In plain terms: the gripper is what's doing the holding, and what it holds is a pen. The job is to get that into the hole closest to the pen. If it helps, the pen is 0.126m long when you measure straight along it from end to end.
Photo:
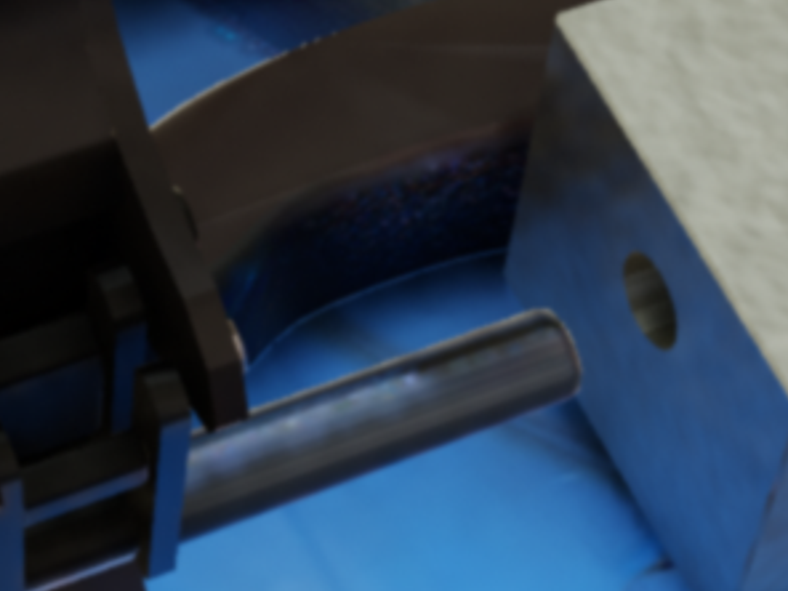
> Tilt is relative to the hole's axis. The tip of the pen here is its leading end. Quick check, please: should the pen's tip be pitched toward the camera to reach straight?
No
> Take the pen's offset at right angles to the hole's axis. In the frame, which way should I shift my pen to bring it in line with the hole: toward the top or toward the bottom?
top
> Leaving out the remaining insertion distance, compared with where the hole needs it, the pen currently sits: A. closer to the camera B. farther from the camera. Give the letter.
A
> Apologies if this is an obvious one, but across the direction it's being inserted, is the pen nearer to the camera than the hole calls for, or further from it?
nearer
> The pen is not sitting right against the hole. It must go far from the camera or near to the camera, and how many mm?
Far from the camera, by 7.5 mm.
